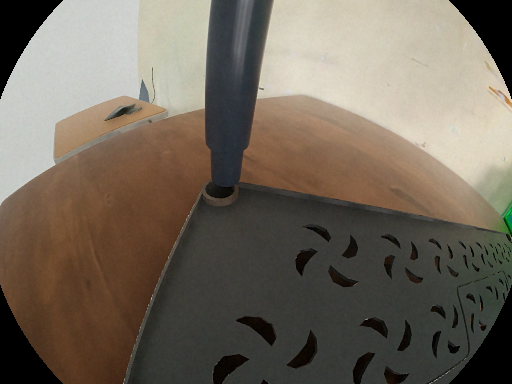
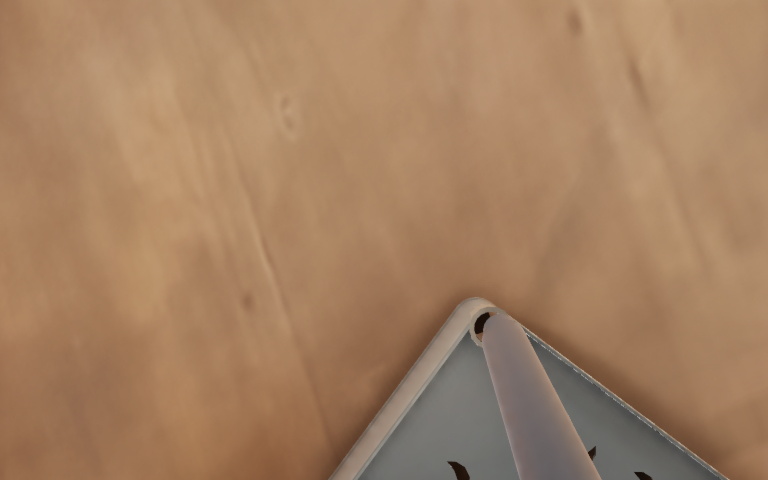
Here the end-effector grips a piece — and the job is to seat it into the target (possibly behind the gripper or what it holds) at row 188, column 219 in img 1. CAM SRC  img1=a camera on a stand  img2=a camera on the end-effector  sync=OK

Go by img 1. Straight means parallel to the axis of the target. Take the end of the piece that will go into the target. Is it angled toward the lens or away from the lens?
Away from the lens

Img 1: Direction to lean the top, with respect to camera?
Away from the camera.

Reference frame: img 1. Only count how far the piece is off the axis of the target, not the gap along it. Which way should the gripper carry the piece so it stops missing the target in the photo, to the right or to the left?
It should carry it to the left.
